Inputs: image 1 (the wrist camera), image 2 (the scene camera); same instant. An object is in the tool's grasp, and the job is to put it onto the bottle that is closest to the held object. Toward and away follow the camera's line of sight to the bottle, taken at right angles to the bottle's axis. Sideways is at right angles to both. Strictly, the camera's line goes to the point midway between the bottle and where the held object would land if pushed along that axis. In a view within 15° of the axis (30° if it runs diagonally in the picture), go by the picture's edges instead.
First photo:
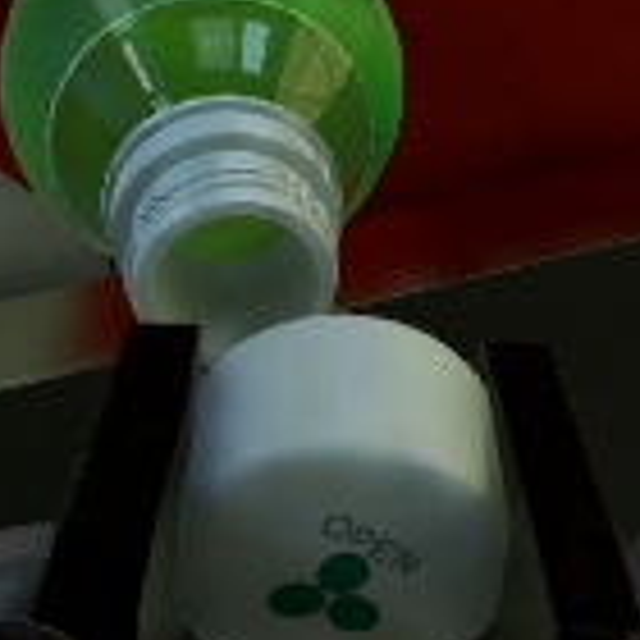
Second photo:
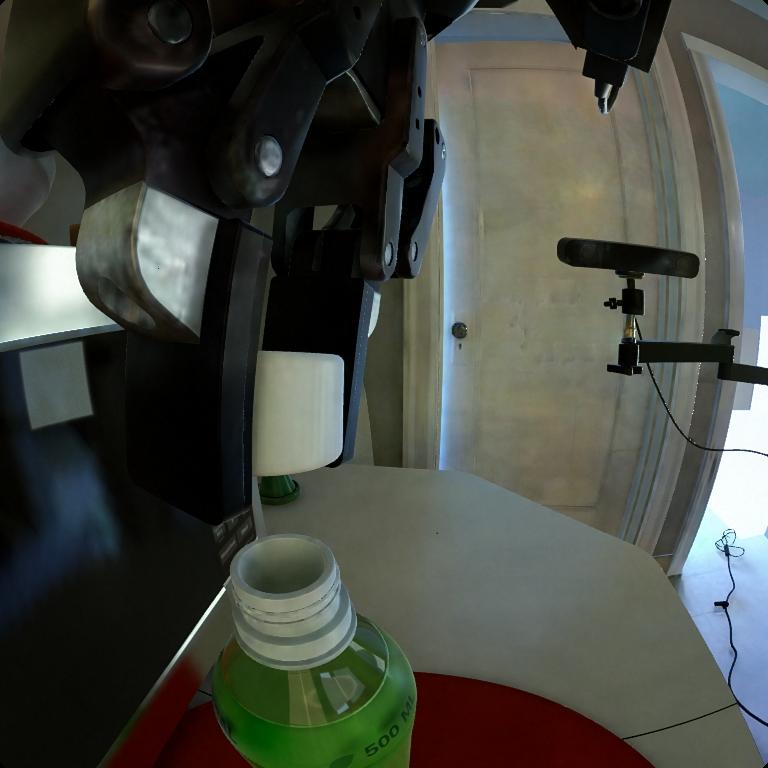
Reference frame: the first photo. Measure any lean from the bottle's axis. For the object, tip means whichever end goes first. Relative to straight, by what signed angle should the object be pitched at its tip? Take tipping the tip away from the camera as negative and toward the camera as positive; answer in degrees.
+1.6°
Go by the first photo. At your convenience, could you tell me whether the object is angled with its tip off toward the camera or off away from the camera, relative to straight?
Away
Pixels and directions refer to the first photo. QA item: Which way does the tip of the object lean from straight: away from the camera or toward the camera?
The tip leans 1.6° away from the camera.
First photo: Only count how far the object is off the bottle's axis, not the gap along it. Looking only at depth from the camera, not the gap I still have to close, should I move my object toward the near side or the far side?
Toward the far side.
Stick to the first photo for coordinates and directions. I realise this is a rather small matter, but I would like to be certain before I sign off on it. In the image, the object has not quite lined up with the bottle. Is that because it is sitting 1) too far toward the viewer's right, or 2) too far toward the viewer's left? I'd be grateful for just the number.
1
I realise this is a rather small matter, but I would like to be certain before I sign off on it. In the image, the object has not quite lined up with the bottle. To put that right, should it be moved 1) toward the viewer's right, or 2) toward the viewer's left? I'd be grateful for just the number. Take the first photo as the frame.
2
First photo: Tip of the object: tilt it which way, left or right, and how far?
9.8° to the left
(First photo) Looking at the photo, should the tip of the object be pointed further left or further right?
It should be pointed further left.
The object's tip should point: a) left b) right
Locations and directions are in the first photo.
a
